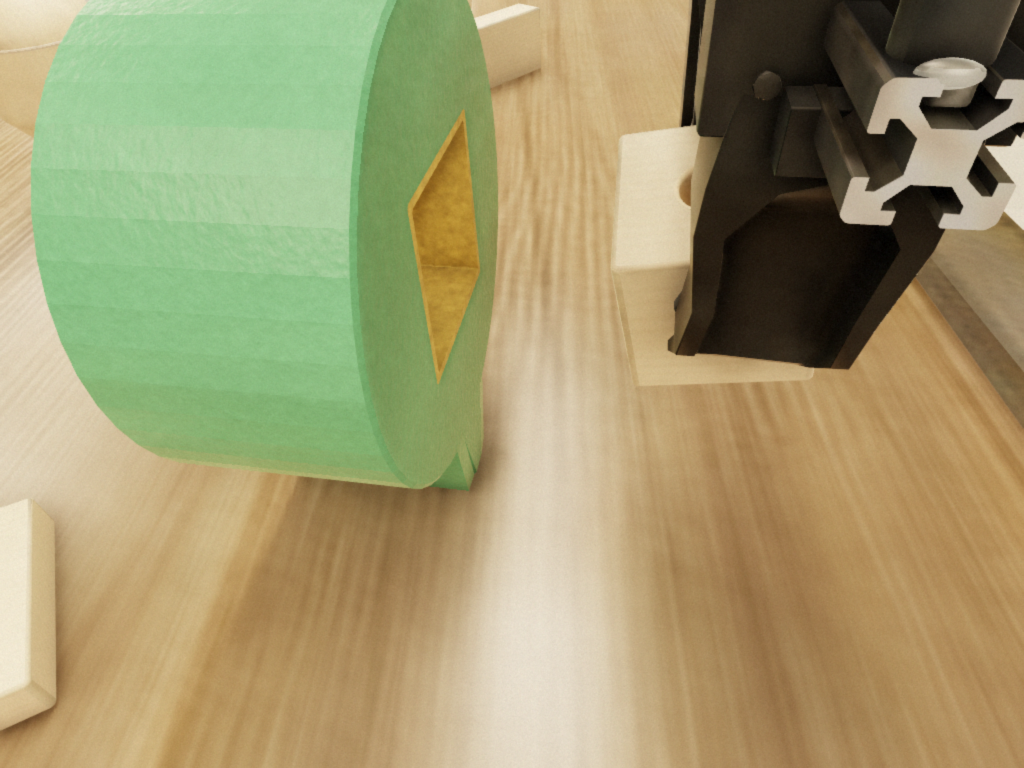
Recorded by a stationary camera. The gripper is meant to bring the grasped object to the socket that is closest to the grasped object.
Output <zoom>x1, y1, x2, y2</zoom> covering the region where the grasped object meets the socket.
<zoom>280, 0, 820, 540</zoom>
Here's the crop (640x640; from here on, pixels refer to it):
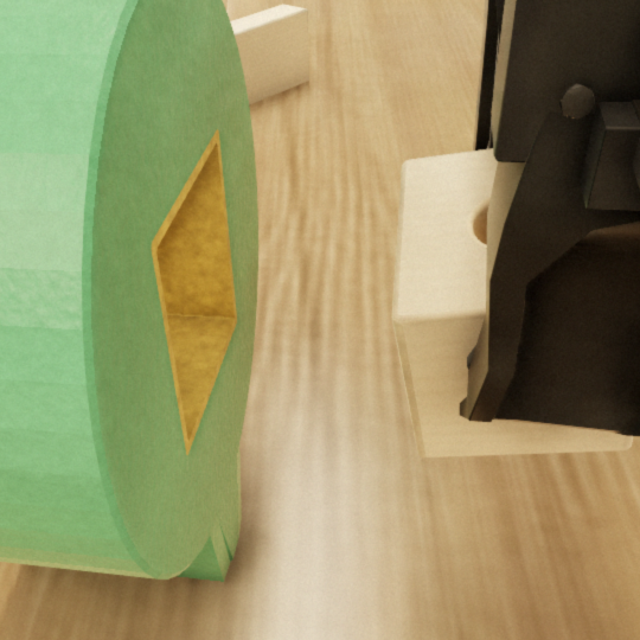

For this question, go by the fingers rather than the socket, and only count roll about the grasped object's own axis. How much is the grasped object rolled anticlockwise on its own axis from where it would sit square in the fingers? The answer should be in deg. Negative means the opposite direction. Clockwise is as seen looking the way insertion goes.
14

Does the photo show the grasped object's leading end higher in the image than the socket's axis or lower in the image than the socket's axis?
Lower

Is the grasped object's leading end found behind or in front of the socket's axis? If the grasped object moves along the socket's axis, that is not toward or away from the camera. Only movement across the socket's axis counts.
Behind

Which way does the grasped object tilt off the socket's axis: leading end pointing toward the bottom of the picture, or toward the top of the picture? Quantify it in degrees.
Down, 8°

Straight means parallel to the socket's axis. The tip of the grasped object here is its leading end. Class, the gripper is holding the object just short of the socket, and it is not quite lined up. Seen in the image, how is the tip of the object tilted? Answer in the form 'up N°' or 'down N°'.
down 8°

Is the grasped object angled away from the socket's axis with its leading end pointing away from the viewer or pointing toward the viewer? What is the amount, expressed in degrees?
Away, 5°

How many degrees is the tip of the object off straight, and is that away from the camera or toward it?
5°, away from the camera

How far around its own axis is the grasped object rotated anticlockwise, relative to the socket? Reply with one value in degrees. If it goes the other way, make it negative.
13
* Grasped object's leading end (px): (408, 313)
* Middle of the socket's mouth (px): (202, 290)
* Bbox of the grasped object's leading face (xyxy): [390, 158, 421, 459]
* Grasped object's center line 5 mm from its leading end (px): (444, 310)
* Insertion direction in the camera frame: [-0.98, -0.08, 0.16]
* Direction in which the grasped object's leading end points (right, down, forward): [-0.96, 0.04, 0.27]
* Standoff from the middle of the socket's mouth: 29.9 mm
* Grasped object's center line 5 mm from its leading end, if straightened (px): (444, 315)
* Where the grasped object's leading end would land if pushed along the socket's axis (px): (206, 302)
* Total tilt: 10°
